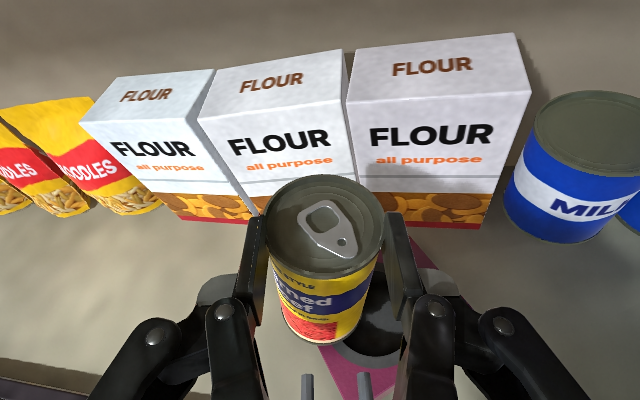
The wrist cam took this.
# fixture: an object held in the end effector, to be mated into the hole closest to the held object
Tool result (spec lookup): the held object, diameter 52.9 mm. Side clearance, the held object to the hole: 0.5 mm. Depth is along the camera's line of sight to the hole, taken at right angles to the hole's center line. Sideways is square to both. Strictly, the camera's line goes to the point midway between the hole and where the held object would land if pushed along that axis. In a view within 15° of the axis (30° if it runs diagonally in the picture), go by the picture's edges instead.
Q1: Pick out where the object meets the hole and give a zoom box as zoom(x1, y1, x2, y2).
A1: zoom(160, 140, 420, 400)
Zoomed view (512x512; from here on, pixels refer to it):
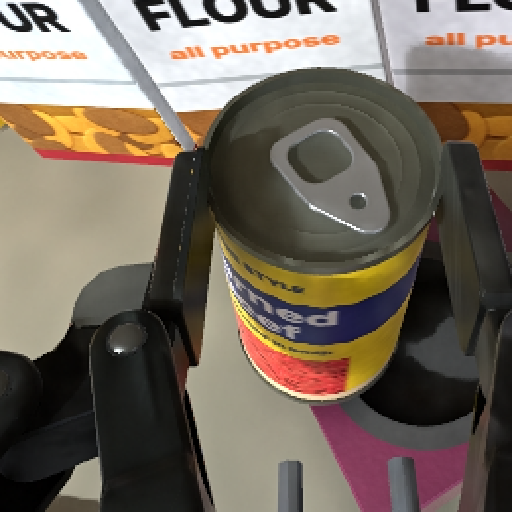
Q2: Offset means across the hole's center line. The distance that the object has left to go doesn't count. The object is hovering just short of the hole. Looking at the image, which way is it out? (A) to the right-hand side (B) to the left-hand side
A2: B
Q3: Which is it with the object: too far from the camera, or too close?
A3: Too far from the camera, 16.7 mm.
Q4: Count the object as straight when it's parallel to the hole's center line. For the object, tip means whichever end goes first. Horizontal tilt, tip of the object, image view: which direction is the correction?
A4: Right
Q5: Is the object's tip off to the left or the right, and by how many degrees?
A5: The left, 13°
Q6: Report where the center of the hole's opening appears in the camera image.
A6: (418, 335)
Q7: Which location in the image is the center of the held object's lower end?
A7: (319, 319)
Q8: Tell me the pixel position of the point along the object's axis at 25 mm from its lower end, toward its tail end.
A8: (320, 287)
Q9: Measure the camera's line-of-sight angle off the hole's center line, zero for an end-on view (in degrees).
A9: 16
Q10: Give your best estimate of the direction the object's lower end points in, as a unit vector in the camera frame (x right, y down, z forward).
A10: [0.00, 0.63, 0.77]
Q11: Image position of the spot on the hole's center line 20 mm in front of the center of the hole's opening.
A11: (413, 316)
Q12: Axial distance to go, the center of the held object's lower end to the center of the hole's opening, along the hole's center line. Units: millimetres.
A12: 7.7 mm
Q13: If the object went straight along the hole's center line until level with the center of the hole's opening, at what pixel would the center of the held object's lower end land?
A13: (323, 326)
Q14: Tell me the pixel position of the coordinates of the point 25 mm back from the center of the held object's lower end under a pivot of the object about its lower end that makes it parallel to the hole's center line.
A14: (302, 293)
